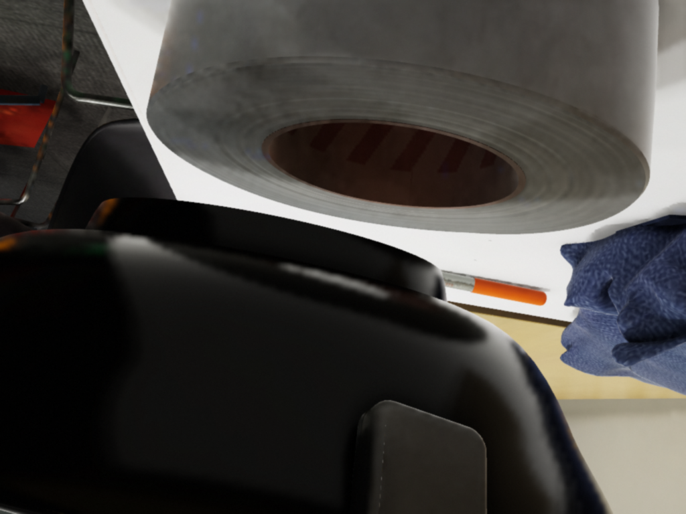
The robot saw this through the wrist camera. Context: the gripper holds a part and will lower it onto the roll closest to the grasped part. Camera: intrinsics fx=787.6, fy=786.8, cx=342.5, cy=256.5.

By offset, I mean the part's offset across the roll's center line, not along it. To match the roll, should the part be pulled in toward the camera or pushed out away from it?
Pushed out
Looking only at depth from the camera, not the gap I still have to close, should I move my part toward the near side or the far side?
Toward the far side.
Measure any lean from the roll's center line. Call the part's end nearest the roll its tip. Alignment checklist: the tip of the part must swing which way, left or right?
left
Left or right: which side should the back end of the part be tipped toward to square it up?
Right
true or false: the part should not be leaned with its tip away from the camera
false
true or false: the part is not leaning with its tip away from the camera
true
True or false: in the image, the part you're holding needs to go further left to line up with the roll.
False
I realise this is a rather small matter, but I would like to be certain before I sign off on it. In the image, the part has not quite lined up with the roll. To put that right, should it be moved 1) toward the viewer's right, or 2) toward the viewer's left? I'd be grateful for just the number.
1
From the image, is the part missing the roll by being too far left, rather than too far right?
Yes
